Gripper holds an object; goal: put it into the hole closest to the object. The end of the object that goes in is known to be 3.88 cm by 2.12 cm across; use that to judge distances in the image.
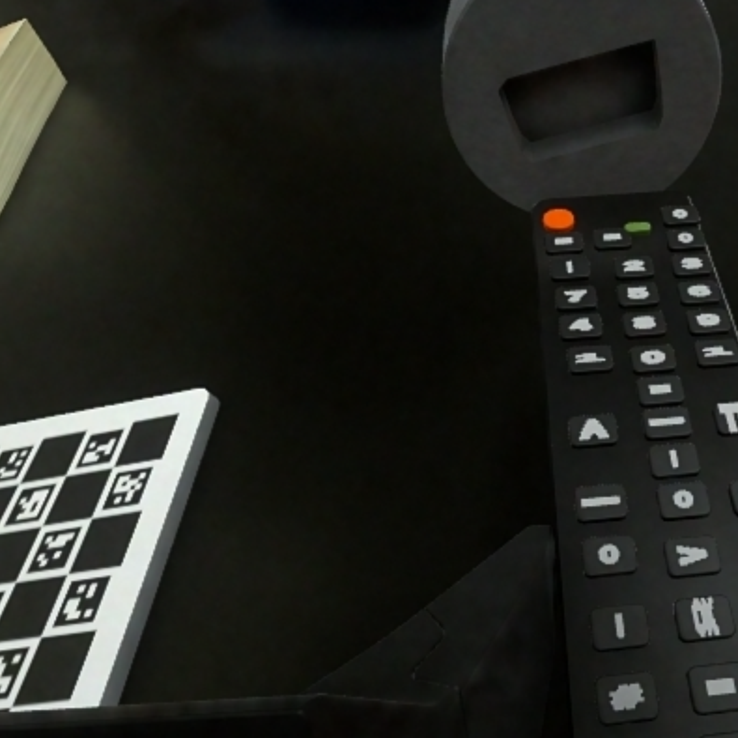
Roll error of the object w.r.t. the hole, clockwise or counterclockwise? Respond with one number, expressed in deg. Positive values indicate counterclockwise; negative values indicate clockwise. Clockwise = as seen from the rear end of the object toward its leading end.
-12
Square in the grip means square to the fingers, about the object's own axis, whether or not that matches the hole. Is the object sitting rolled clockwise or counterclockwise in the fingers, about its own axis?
Clockwise
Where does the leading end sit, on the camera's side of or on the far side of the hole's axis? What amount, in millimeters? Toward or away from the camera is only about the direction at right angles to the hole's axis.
Far side, 11.9 mm
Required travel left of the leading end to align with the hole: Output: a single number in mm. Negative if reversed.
0.4
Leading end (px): (608, 223)
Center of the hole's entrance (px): (584, 105)
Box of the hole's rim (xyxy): [499, 39, 662, 159]
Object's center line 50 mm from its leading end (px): (638, 376)
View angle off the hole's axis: 29°
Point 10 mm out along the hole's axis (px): (588, 126)
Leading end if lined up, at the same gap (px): (599, 183)
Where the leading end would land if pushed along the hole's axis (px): (593, 145)
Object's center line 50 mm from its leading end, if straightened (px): (638, 376)
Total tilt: 0°
